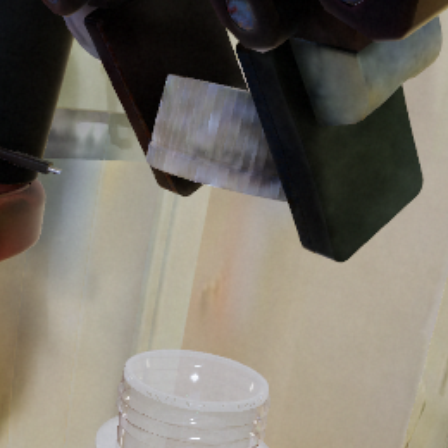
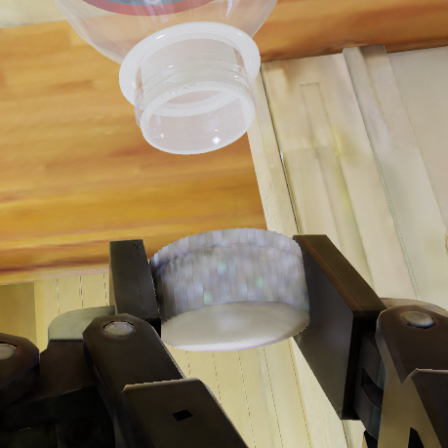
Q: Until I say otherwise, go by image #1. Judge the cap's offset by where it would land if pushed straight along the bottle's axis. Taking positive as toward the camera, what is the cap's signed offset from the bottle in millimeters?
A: -2 mm
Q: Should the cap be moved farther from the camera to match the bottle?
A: No
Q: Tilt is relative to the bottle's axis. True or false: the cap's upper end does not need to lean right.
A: true
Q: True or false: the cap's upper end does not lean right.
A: false
